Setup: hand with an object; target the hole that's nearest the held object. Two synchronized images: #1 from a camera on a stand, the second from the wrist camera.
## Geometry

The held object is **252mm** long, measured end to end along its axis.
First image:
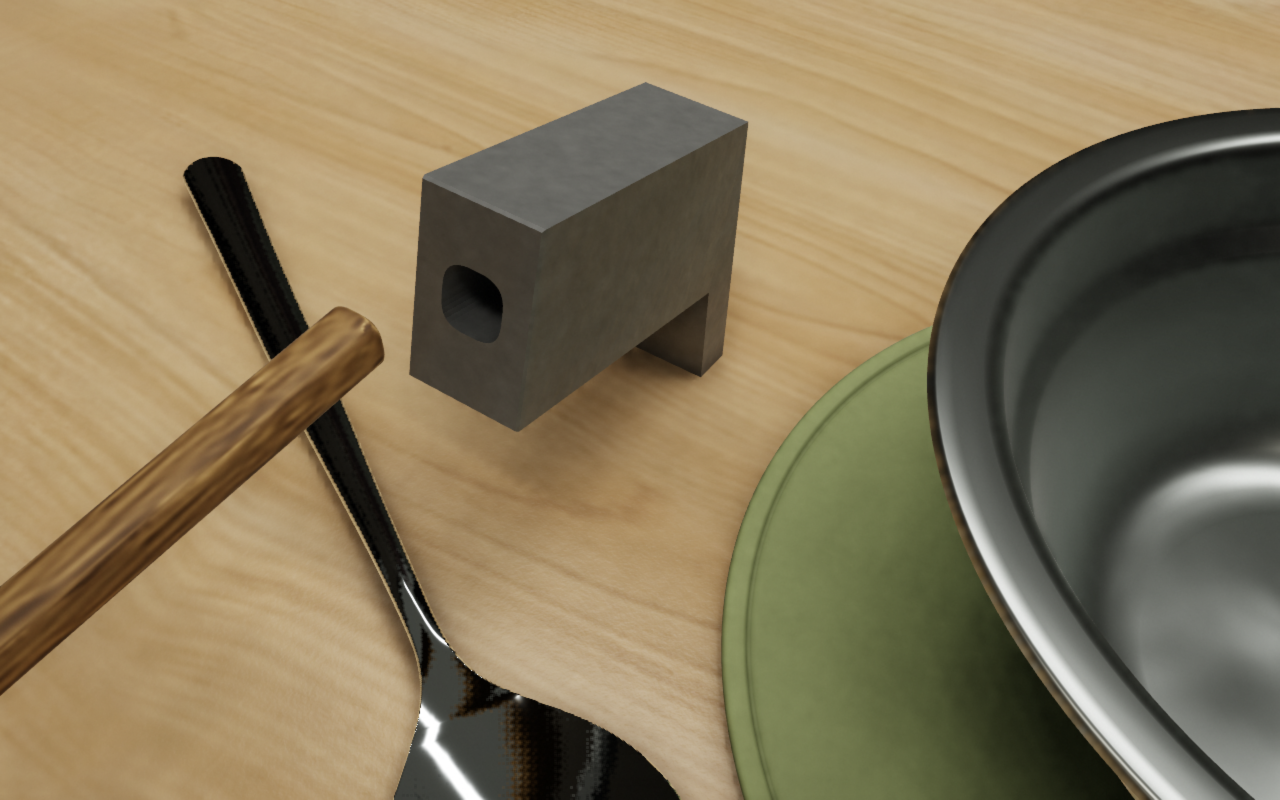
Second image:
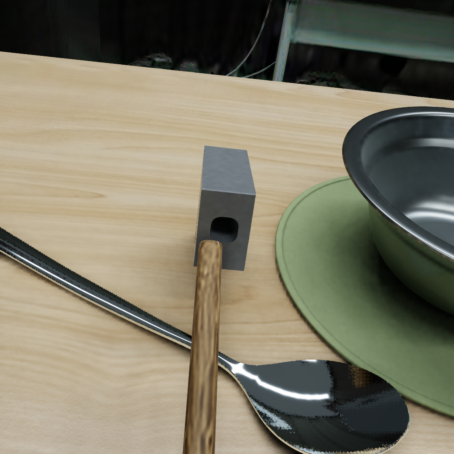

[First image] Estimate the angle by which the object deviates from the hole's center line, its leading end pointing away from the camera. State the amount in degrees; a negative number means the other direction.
-11

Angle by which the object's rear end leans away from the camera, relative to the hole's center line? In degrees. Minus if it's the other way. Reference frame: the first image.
+11

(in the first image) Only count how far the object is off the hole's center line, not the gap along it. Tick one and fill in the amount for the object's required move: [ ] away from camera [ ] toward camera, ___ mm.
Toward camera, 3.1 mm

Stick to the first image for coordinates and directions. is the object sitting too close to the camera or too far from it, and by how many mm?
too far from the camera, 3.1 mm

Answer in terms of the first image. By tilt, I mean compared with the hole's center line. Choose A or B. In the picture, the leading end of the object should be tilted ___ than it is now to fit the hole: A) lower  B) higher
A

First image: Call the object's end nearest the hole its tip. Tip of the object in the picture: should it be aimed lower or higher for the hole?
lower
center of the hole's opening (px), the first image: [471, 304]
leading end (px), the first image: [362, 331]
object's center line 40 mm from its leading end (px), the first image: [81, 574]
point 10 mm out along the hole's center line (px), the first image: [418, 334]
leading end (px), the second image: [210, 247]
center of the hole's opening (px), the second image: [224, 230]
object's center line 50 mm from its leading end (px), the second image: [202, 392]
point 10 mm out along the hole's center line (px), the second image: [224, 243]
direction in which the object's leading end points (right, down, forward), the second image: [0.01, -0.65, 0.76]
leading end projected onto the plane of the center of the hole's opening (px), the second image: [210, 228]
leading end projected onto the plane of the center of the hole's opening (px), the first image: [442, 288]

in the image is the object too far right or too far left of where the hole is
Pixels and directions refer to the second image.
too far left

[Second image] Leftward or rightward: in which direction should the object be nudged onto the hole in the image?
Rightward

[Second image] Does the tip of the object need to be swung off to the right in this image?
No.
